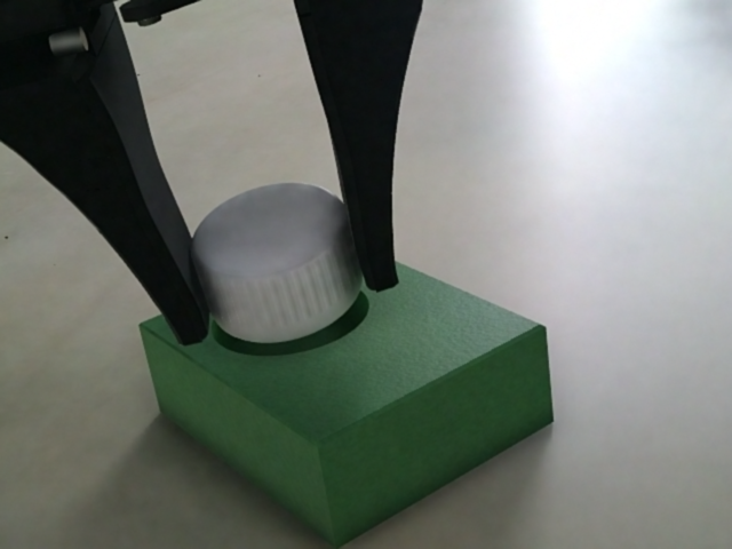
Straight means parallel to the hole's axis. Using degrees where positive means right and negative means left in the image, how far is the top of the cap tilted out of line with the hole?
-5.1°
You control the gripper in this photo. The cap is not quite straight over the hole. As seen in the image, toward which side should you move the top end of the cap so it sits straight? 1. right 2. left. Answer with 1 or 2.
1
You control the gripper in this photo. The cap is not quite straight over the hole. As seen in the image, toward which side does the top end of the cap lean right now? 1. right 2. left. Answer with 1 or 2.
2
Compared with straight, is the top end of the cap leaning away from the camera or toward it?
Toward
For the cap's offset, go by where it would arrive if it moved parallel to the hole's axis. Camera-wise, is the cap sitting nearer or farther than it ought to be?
nearer
